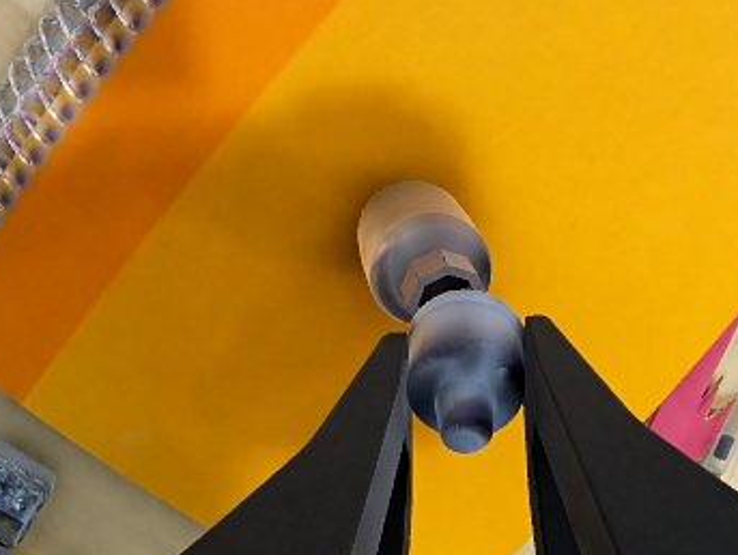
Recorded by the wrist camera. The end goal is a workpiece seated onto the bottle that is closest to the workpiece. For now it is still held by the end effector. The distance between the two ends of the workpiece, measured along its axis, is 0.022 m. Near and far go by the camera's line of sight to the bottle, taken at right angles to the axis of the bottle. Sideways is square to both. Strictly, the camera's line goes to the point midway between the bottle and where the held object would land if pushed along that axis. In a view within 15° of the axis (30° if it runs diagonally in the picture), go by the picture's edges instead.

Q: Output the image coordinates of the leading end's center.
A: [467, 341]
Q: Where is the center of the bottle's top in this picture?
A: [449, 304]
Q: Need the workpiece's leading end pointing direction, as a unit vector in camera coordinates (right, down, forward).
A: [0.01, -0.30, 0.95]
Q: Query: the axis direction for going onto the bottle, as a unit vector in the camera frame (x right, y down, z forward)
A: [-0.19, -0.17, 0.97]
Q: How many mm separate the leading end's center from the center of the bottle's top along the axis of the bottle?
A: 12.6 mm
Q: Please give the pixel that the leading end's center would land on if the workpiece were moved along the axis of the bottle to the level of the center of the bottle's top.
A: [450, 307]
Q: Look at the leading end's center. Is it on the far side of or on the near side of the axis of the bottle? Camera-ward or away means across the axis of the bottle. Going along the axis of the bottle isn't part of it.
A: far side
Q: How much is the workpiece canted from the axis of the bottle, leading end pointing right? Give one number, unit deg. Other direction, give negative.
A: 14
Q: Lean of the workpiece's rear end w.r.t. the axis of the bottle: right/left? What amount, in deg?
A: 14 degrees left
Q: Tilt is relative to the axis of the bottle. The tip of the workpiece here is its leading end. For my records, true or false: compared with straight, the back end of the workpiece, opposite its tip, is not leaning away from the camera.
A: False
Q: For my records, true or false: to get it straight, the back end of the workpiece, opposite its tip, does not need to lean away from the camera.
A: True
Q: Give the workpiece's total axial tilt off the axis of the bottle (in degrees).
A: 14
